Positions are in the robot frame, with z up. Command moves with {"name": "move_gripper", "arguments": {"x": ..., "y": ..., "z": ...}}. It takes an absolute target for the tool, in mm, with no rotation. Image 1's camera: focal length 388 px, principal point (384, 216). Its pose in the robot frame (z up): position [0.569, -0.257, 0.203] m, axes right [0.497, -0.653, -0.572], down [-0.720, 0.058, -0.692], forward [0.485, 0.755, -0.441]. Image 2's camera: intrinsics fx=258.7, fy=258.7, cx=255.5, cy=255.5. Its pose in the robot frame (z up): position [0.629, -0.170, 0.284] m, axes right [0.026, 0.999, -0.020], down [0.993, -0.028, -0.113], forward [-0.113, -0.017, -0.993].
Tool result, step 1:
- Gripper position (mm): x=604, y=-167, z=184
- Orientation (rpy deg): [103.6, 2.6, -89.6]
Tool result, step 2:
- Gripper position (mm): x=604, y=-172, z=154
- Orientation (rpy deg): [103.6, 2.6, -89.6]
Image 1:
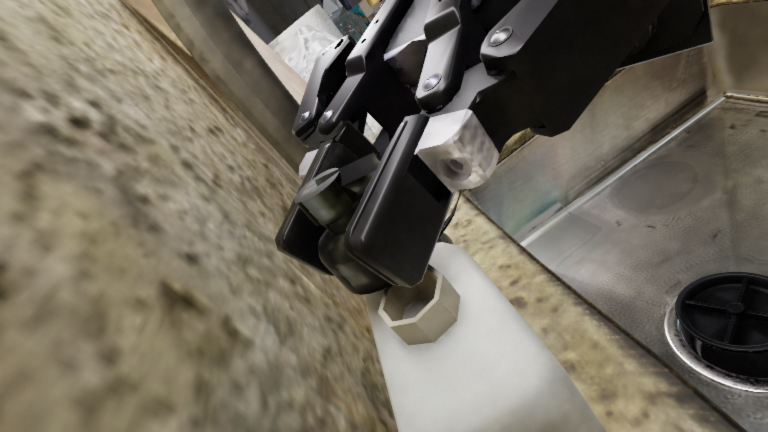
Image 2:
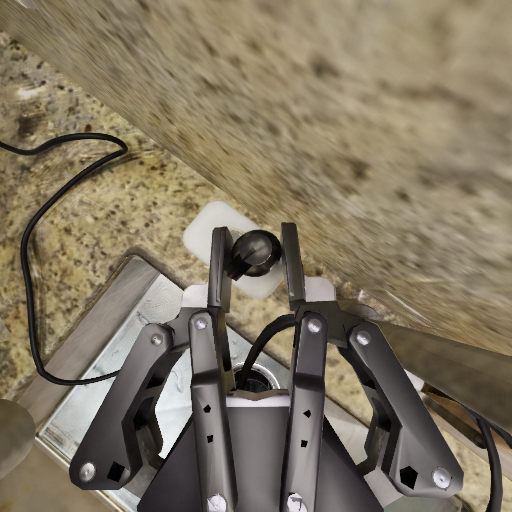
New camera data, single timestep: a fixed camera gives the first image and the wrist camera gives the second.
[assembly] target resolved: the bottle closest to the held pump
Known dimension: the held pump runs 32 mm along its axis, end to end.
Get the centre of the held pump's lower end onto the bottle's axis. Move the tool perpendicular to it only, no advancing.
{"name": "move_gripper", "arguments": {"x": 597, "y": -185, "z": 154}}

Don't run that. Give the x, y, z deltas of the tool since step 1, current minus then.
x=0, y=-5, z=-30

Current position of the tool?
x=604, y=-172, z=154
